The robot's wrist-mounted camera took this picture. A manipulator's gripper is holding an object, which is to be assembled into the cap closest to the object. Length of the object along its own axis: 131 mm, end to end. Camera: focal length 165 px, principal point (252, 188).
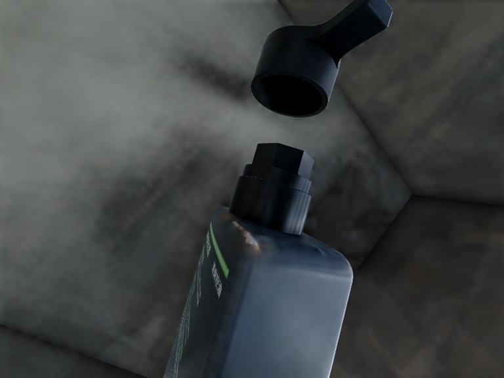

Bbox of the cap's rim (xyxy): [255, 74, 322, 115]
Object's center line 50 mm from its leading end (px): (249, 271)
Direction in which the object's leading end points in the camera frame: [0.28, -0.96, 0.06]
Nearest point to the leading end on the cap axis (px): (272, 149)
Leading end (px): (283, 155)
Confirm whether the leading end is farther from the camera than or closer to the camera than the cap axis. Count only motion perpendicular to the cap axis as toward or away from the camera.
Farther
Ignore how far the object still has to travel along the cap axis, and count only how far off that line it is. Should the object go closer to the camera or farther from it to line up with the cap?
Closer
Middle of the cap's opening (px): (287, 98)
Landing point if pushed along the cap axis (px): (298, 107)
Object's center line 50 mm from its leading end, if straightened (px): (248, 266)
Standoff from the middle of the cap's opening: 21 mm
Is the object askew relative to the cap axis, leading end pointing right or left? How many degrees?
Left, 1 degree
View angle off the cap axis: 62 degrees
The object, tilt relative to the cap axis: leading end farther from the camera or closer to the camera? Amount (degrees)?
Farther, 5 degrees
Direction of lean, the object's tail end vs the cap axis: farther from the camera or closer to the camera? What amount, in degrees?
Closer, 5 degrees
